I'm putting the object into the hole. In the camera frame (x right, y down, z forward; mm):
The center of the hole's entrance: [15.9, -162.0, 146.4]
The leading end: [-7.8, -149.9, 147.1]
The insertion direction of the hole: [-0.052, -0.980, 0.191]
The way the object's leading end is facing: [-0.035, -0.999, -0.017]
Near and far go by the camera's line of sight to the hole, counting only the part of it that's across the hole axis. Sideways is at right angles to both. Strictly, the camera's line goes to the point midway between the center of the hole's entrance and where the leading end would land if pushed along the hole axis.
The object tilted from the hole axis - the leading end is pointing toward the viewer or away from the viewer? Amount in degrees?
12° toward
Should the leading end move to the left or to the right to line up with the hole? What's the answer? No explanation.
Right
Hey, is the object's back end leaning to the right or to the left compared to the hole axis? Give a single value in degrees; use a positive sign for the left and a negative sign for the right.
2
